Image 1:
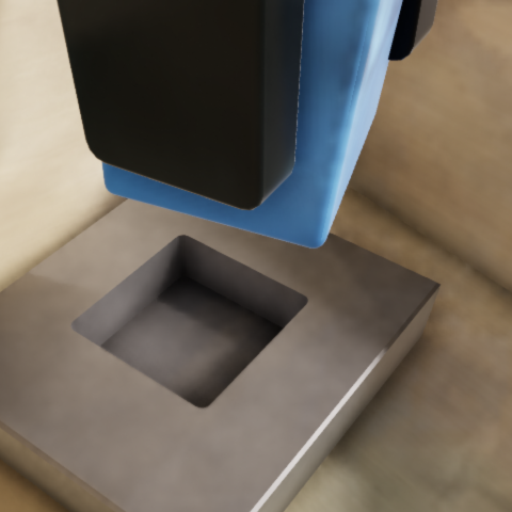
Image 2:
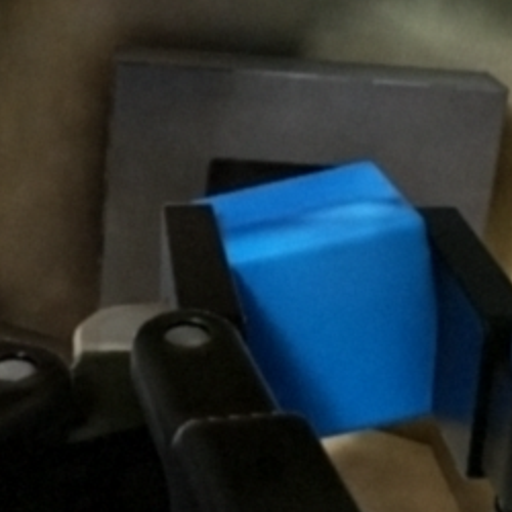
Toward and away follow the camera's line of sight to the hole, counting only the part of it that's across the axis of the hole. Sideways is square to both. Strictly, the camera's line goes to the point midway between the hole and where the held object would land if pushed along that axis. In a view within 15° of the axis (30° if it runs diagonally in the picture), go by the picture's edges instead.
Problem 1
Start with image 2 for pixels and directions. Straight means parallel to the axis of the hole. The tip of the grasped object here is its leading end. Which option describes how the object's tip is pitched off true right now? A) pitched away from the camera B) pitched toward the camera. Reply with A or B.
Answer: A
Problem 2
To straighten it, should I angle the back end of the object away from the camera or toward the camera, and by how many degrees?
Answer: Away from the camera, 1.9 degrees
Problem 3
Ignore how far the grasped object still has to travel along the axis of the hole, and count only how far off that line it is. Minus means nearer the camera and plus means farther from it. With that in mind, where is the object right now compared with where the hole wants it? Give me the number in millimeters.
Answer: -7.9 mm
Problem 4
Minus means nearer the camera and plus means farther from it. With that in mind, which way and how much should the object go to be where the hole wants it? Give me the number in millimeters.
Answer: +7.9 mm
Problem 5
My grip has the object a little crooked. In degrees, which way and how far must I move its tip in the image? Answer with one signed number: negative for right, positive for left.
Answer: -2.5°
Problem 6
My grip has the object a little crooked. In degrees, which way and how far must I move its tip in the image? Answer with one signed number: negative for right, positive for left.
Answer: -2.5°
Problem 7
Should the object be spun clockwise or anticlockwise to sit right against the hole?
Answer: clockwise
